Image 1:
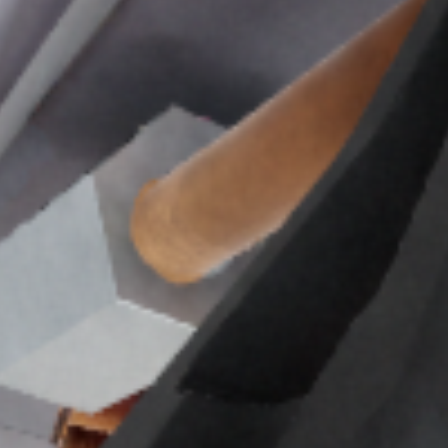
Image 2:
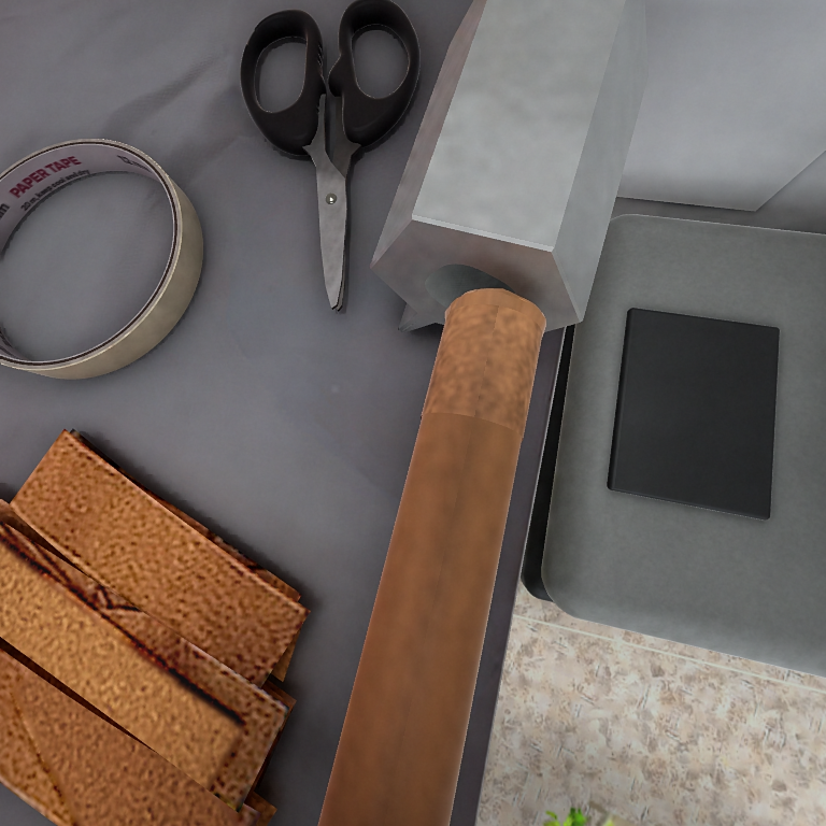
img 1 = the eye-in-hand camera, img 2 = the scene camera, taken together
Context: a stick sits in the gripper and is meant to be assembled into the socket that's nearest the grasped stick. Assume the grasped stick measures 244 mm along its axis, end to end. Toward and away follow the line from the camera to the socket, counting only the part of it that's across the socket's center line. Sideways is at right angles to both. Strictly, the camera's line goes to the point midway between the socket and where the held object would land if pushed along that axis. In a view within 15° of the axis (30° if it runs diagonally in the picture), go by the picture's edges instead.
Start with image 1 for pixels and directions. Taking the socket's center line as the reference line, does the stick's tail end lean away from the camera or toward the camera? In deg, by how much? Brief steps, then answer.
If it were straight, the stick would be seen about 32° from end-on
It's seen about 25° from end-on
Its tail end leans 32 - 25 = 7° toward the camera, so its leading end points away from the camera
Final answer: Toward, 7°
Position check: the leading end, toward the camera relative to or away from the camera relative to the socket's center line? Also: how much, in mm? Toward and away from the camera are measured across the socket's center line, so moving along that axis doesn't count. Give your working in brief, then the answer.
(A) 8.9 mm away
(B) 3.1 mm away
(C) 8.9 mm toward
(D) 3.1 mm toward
Image 1: leading end at (178, 229), socket at (201, 219)
Image 2: leading end at (495, 314), socket at (471, 294)
Let g be the gap along the axis, d the offset away from image 1's camera, and s the offset downward in image 1
s ≈ -0.7 mm
In image 1 it looks -4.2 mm out along the axis: 0.54 g + 0.84 d = -4.2
In image 2 it looks 2.2 mm out along the axis: 0.89 g + 0.38 d - 0.26 s = 2.2
Solving: g = 6.1 mm, d = -8.9 mm
Final answer: C
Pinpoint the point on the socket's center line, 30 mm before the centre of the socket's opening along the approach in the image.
(282, 165)
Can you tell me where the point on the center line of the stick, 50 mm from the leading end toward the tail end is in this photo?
(301, 148)
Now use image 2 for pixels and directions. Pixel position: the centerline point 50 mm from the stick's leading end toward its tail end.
(434, 591)
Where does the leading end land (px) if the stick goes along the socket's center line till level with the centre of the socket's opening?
(504, 286)
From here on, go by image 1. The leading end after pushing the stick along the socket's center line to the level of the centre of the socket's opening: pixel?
(164, 239)
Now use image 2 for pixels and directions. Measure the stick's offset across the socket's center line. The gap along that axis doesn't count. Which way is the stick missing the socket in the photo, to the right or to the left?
It's missing it to the right.
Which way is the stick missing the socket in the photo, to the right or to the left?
It's missing it to the right.
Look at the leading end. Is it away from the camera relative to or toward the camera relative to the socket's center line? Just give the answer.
Toward
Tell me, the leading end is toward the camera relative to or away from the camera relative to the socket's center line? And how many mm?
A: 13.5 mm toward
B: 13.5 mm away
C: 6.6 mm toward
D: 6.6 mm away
C
